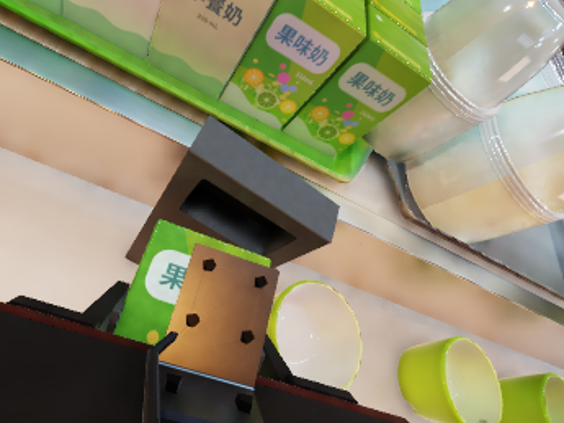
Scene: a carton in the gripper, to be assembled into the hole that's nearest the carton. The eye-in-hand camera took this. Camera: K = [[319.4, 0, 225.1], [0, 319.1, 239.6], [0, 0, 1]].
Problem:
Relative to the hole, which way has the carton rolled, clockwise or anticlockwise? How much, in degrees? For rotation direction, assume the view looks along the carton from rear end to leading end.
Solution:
Anticlockwise, 10°
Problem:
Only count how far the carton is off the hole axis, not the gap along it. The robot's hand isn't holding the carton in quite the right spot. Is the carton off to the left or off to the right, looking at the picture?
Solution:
It's off to the left.
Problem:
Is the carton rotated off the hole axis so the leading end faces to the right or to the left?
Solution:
Left
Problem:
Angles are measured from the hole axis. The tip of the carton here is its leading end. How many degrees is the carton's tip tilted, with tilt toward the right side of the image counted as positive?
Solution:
-7°
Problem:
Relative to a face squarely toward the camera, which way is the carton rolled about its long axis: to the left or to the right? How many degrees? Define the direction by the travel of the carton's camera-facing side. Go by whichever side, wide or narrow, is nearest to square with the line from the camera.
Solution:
Right, 7°
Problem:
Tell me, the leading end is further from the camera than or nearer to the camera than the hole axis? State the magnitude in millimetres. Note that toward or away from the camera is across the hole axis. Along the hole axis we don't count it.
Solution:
Further, 2 mm
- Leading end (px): (207, 253)
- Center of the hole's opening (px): (235, 223)
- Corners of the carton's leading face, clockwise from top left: (158, 216), (272, 257), (246, 281), (151, 249)
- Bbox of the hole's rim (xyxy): [177, 177, 298, 258]
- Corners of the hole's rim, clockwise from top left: (202, 177), (298, 238), (260, 258), (177, 209)
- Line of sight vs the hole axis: 57°
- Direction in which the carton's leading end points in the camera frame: [0.23, -0.84, 0.49]
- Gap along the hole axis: 25 mm
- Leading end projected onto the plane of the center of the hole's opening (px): (222, 219)
